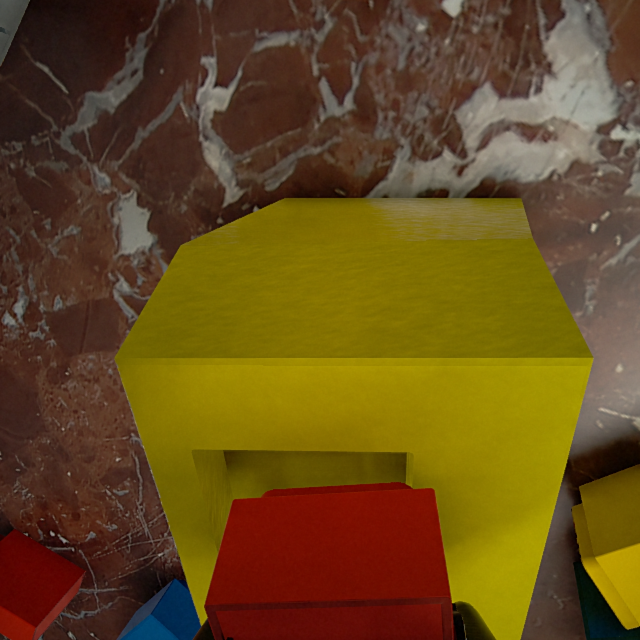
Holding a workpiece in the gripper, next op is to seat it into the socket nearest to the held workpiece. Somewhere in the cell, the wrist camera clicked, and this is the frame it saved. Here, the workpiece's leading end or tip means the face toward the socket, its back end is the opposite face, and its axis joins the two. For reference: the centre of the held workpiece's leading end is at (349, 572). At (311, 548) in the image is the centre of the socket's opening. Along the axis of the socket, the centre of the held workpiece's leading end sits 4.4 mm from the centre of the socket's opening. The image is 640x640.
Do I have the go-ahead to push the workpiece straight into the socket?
No. Tilt the workpiece's back end 7 degrees to the far side, pivoting on its leading end. Roll it 5 degrees clockwise, as seen from its back end. Shift the workpiece 7.3 mm left. Then slide it straight in.

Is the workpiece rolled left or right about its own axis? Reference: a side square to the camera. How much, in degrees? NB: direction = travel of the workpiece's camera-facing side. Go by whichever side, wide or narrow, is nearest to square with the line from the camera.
left, 7 degrees

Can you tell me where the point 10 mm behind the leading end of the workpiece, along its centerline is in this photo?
(347, 623)

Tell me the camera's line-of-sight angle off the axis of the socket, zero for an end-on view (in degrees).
56 degrees

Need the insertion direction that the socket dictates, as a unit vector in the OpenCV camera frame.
[0.07, -0.56, 0.82]

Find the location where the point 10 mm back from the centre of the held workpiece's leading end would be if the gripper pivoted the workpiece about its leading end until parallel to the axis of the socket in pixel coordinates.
(347, 627)

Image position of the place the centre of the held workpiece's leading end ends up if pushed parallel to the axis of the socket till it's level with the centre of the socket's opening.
(349, 550)

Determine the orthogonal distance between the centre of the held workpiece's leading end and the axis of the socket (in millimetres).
7.3 mm

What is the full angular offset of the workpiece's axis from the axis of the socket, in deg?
7 degrees
